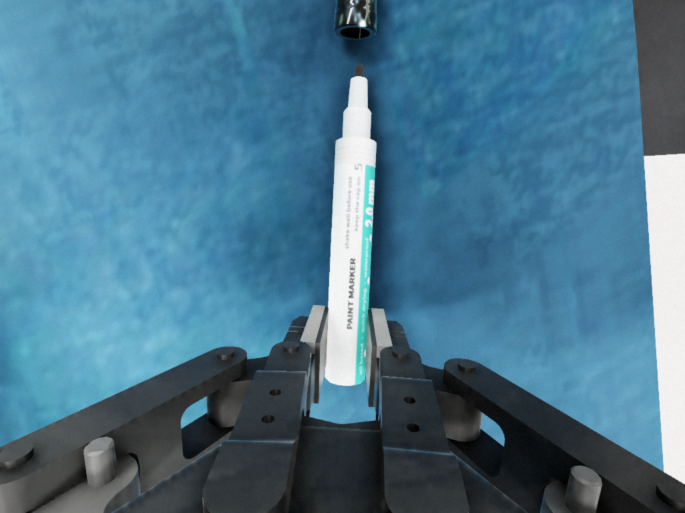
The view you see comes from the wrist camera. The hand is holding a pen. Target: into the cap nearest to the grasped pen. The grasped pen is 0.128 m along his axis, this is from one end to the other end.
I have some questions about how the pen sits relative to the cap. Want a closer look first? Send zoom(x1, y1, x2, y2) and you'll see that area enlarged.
zoom(280, 0, 420, 140)
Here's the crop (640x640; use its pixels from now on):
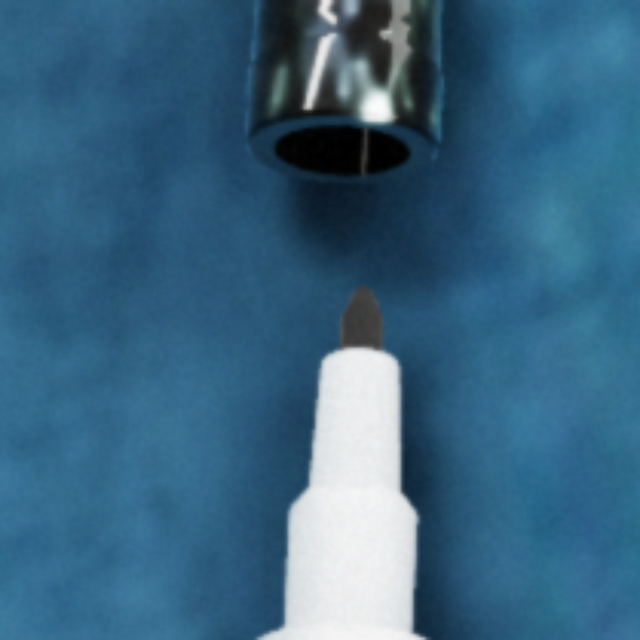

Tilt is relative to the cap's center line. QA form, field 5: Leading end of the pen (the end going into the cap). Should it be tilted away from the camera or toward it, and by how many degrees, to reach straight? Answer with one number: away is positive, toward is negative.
-11°

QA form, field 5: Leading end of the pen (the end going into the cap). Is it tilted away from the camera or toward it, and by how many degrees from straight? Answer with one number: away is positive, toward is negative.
11°
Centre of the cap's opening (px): [341, 151]
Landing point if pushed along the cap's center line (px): [370, 161]
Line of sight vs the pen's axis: 64°
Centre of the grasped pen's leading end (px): [363, 290]
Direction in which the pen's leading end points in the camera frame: [0.05, -1.00, -0.02]
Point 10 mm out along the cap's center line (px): [335, 278]
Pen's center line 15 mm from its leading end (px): [355, 462]

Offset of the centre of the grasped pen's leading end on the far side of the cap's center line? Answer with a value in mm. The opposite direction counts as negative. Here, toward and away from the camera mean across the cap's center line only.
+2.1

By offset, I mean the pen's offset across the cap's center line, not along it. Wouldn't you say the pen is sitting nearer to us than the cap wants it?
No

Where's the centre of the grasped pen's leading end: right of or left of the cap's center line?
Right

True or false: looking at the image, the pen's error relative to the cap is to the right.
True
